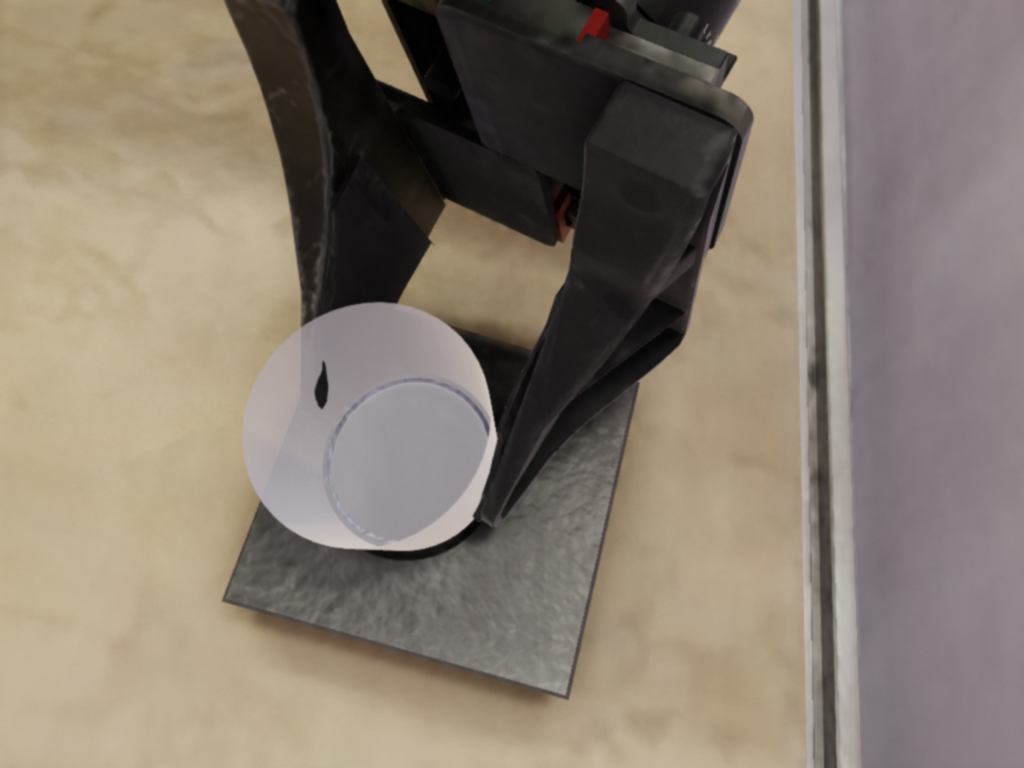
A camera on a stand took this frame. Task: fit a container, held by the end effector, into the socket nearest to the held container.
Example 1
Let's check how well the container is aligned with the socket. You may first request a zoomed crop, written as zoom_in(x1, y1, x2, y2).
zoom_in(220, 260, 600, 640)
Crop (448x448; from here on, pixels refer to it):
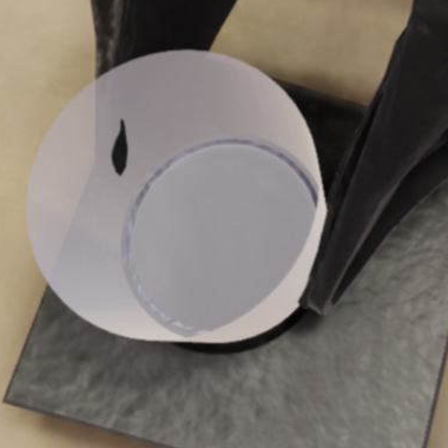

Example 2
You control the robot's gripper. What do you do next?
Swing the container's rear end 14 degrees to the right, pivoting on its lower end. Move the container 0.6 mm to the left. Then slide it straight in.

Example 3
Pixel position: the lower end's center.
[225, 235]

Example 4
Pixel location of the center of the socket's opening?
[222, 245]

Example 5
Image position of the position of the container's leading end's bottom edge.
[220, 343]

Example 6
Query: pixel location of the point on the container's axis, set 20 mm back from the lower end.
[204, 217]

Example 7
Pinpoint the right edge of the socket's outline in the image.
[328, 247]

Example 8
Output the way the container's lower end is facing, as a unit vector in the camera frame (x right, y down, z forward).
[0.11, 0.31, 0.94]

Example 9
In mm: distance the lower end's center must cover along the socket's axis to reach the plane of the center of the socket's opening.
Can't tell exactly when looking along the axis: roughly 0 to 18 mm. A side view would settle it.

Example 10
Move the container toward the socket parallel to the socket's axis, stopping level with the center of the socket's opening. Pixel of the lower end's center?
[225, 243]

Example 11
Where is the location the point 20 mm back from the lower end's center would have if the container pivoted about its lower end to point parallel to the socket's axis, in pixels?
[224, 217]

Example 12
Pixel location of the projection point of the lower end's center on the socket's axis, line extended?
[222, 237]

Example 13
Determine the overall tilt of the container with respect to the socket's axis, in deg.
14
